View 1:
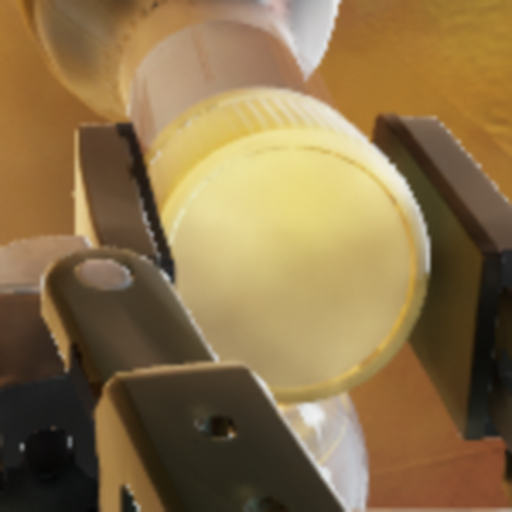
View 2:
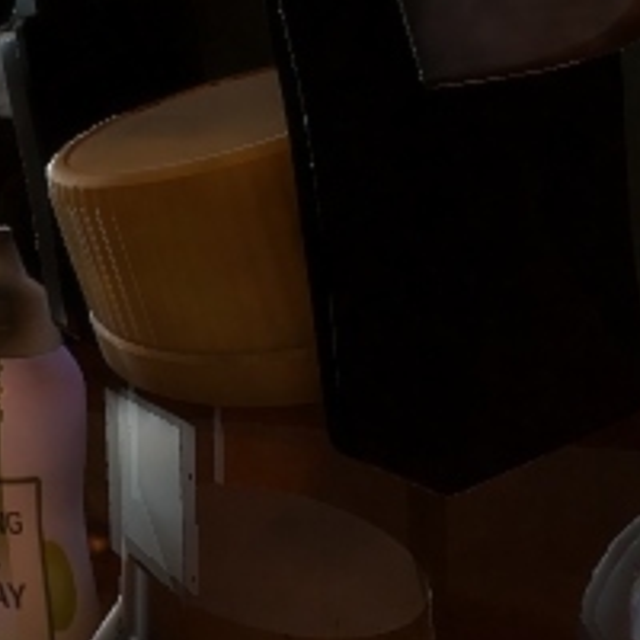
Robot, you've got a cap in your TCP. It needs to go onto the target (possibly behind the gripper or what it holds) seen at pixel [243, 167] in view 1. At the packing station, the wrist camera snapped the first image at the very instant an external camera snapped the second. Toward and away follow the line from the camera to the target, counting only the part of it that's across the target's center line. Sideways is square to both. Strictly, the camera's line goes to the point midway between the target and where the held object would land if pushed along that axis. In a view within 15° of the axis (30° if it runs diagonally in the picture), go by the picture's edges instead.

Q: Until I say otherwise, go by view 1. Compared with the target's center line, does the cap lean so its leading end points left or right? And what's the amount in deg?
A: 5 degrees left
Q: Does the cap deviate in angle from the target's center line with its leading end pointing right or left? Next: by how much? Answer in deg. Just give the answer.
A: 5 degrees left
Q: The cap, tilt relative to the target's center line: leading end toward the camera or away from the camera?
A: away
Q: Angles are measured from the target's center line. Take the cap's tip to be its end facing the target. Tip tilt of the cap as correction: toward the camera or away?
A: As correction, the tip should be tilted 18° toward the camera.
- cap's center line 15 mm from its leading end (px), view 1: (281, 257)
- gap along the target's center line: 7.0 mm
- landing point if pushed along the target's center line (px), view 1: (245, 186)
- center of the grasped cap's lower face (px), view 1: (256, 217)
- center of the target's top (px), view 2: (259, 384)
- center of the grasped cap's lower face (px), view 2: (277, 306)
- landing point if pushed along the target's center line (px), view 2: (280, 378)
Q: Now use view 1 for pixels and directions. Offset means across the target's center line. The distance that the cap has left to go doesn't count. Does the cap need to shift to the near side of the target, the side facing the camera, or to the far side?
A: near
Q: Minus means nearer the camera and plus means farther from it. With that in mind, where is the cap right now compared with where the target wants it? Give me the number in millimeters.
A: +2.9 mm
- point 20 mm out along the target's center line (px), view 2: (252, 174)
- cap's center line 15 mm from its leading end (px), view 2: (234, 162)
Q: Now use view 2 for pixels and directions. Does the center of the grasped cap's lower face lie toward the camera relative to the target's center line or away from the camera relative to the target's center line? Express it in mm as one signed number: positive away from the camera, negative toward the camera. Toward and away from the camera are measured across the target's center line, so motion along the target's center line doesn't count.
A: +2.4
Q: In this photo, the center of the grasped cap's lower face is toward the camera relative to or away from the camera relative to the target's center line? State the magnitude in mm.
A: 2.4 mm away
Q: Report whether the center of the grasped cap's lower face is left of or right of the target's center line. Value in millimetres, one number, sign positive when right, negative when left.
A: +1.7
